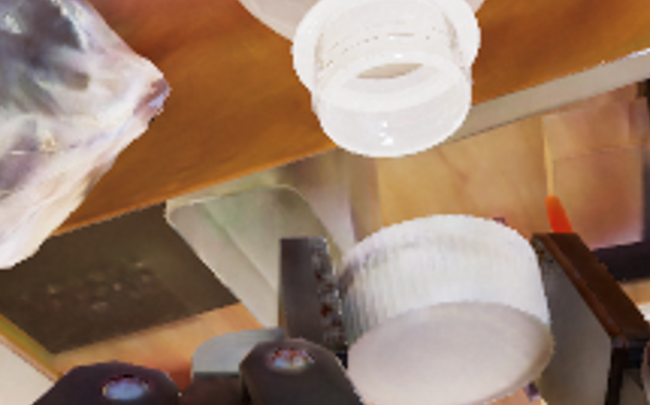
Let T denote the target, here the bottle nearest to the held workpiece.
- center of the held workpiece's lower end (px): (432, 278)
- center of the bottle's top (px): (394, 109)
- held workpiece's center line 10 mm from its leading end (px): (443, 335)
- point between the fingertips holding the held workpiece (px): (424, 293)
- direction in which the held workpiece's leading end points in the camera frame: [-0.05, -0.77, 0.64]
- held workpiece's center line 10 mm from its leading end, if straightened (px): (441, 337)
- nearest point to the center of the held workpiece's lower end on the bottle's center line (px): (418, 281)
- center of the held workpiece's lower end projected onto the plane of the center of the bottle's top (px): (406, 106)
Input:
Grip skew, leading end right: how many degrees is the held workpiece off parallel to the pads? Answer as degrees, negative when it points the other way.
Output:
-1
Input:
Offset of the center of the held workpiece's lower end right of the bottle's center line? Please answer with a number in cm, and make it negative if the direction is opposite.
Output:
+0.20
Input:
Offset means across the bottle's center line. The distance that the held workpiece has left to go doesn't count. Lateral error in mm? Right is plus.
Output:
2.0 mm
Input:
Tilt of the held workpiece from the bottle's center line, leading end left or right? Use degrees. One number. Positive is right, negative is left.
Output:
-2
